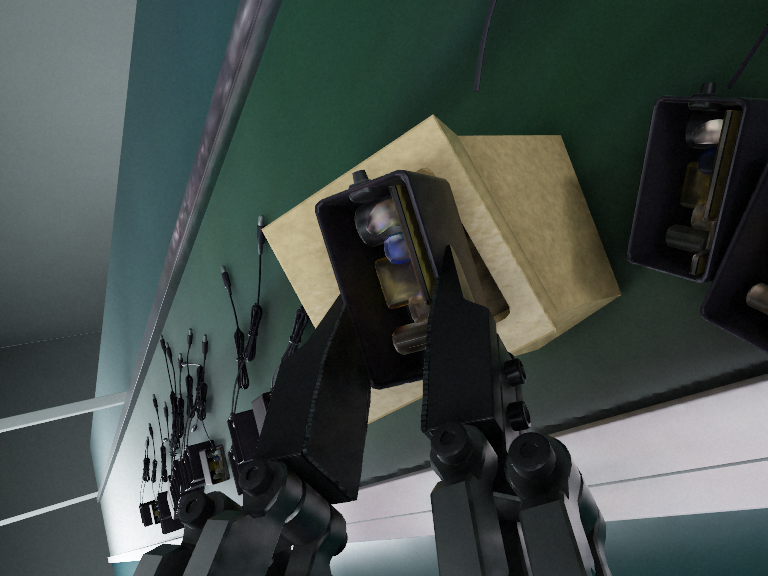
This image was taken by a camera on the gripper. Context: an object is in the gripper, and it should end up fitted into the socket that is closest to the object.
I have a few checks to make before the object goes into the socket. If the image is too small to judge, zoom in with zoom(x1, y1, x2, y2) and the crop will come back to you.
zoom(250, 170, 570, 490)
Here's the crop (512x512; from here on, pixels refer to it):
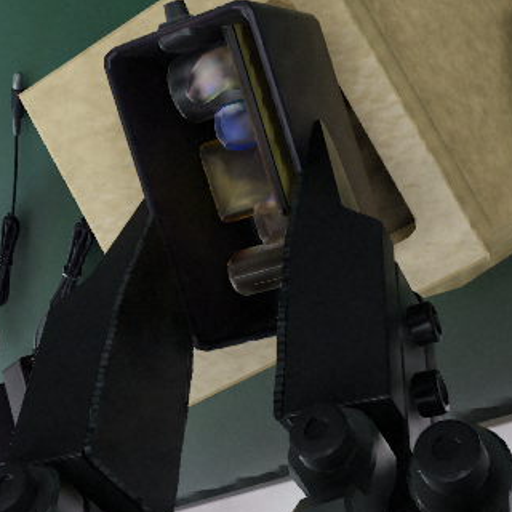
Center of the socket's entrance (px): x=288, y=146
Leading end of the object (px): x=292, y=157
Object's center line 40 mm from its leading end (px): x=219, y=182
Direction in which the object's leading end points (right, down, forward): [0.35, -0.12, 0.93]

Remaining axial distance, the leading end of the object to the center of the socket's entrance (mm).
Hard to tell when looking along the axis: probably 0 to 14 mm. A look from the side would help.
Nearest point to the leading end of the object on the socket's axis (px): x=287, y=147
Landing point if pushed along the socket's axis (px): x=293, y=157

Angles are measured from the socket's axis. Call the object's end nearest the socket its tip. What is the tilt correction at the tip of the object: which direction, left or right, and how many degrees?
Left, 4°

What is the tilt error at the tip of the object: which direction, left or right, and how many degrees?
Right, 4°

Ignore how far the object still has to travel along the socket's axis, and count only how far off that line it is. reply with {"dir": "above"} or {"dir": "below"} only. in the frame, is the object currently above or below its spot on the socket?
{"dir": "below"}

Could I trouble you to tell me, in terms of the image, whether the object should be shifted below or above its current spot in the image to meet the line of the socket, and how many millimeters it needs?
Above, 2.0 mm

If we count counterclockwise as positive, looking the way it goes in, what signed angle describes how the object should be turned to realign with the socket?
12°

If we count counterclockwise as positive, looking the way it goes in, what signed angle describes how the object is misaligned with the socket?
-12°

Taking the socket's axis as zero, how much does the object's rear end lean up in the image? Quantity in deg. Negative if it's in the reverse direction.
-1

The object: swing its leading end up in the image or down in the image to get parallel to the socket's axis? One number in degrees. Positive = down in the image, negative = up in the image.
1
